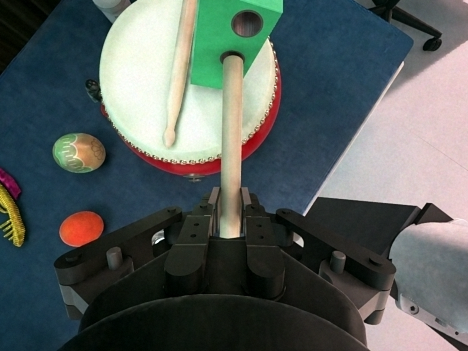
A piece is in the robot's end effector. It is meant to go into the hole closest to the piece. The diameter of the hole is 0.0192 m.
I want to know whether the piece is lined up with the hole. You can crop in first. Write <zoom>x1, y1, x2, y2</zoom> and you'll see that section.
<zoom>180, 30, 300, 150</zoom>
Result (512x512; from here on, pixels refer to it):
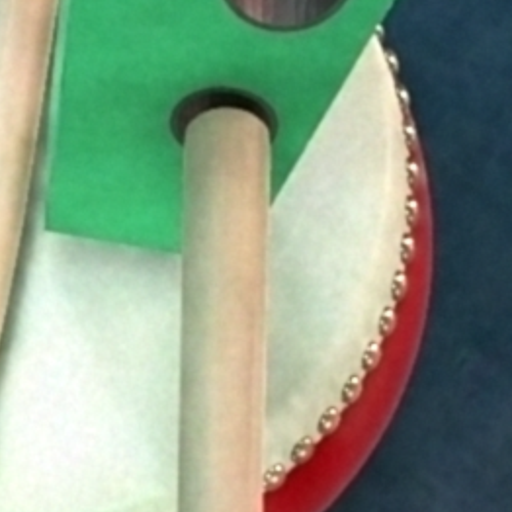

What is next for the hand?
Swing the piece's back end 6° toward the viewer, pivoting on its leading end. Move the piece 7.7 mm away from the viewer. Then slide it straight in.
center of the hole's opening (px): [224, 126]
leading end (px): [227, 124]
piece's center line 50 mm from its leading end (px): [222, 387]
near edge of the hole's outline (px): [224, 91]
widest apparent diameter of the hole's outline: 95 px
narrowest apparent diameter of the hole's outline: 64 px
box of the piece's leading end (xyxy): [188, 100, 266, 146]
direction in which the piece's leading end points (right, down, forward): [0.02, -1.00, -0.03]
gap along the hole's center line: 5.2 mm
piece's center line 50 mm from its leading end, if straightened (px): [221, 379]
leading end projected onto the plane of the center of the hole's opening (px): [228, 99]
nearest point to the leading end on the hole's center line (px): [223, 150]
